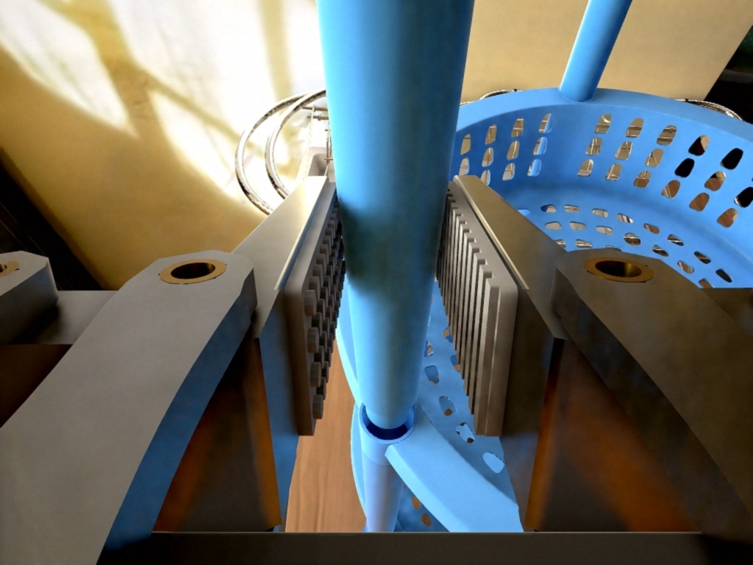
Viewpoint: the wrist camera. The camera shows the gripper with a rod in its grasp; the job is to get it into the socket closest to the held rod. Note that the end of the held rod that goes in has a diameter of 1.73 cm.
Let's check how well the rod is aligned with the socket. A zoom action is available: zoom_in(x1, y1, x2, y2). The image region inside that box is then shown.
zoom_in(300, 310, 430, 440)
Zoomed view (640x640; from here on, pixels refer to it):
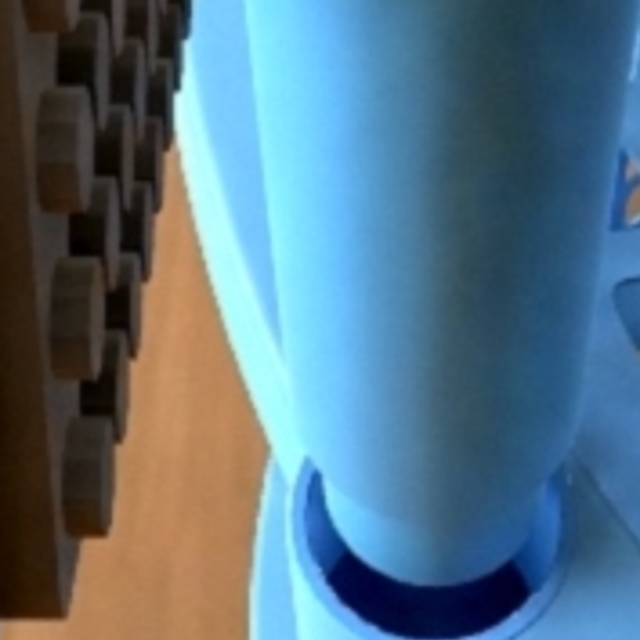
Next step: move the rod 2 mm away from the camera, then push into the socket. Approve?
Not yet. That move goes the wrong way. Move the rod 2 mm toward the camera. Then slide it straight in.
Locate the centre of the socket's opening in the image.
[433, 515]
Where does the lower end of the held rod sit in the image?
[434, 480]
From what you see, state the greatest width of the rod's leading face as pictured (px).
222
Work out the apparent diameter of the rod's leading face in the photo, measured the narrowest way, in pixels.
211
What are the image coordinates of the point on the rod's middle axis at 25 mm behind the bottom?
[436, 344]
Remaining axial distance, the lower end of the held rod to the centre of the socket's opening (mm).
1 mm
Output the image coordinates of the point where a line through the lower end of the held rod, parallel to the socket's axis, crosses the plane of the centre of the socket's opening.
[434, 487]
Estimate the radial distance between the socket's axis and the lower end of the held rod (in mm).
2
